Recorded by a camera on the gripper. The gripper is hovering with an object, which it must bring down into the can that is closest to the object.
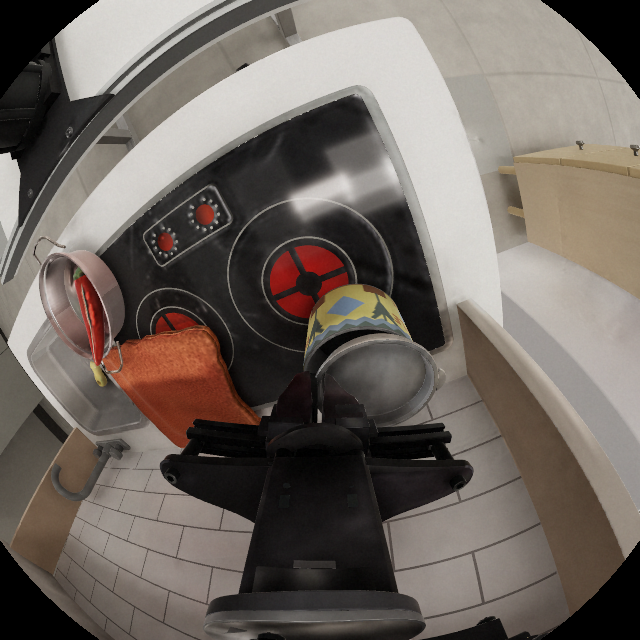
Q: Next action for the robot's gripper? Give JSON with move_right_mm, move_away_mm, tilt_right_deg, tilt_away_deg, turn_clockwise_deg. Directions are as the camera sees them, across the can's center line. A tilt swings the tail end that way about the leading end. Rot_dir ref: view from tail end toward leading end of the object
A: {"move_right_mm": -6.1, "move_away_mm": -2.3, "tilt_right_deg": -1, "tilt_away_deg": 0, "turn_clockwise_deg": 0}
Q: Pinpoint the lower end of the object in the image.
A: (374, 379)
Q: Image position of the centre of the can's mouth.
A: (362, 377)
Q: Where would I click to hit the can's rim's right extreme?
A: (417, 366)
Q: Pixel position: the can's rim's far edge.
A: (368, 412)
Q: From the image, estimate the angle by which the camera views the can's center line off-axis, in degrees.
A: 43°
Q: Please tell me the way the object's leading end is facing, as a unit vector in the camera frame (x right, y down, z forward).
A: [0.01, -0.50, 0.87]
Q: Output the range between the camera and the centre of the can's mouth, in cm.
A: 14.2 cm
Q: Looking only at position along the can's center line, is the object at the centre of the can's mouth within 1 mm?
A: Yes
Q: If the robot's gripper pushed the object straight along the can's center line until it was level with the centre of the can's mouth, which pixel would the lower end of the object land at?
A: (374, 378)
